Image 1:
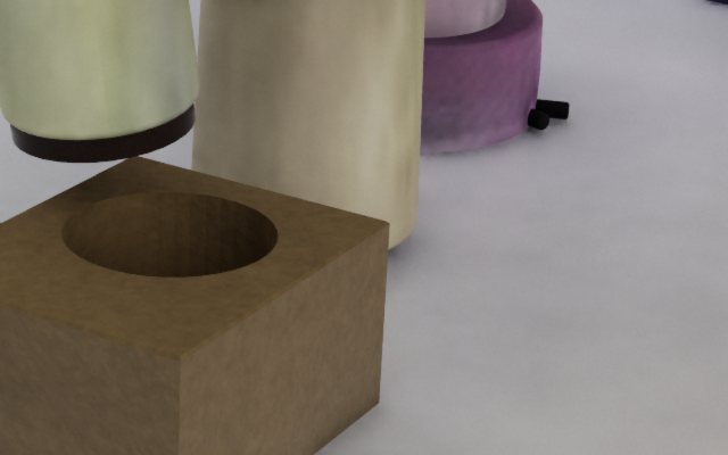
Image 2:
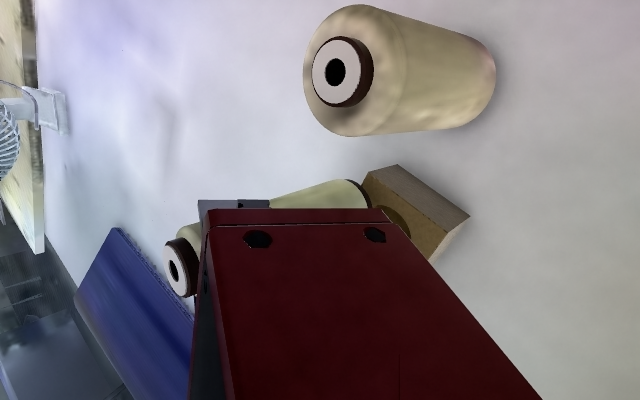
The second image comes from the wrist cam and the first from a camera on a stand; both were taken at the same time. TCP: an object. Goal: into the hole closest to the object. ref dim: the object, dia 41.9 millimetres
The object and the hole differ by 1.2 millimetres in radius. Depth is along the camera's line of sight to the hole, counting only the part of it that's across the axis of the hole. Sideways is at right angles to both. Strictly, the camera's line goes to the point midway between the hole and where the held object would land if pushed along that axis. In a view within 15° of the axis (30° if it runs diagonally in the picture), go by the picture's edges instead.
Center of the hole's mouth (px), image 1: (170, 232)
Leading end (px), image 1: (104, 125)
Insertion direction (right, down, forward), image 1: [-0.05, 0.92, 0.39]
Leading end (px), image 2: (349, 207)
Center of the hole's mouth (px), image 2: (381, 236)
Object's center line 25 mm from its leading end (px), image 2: (323, 217)
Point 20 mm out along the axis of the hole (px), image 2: (365, 244)
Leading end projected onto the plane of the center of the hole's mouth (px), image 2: (361, 203)
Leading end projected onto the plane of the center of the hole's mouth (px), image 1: (103, 190)

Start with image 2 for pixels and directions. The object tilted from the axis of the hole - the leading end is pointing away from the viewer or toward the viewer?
Toward

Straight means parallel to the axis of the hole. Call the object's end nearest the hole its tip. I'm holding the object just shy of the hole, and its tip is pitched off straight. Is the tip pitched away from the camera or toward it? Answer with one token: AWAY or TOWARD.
TOWARD

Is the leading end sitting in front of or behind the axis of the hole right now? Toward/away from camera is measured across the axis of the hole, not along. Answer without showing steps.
Behind

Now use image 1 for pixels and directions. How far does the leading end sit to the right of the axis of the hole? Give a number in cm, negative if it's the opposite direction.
-1.4

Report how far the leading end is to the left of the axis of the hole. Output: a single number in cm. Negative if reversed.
1.4
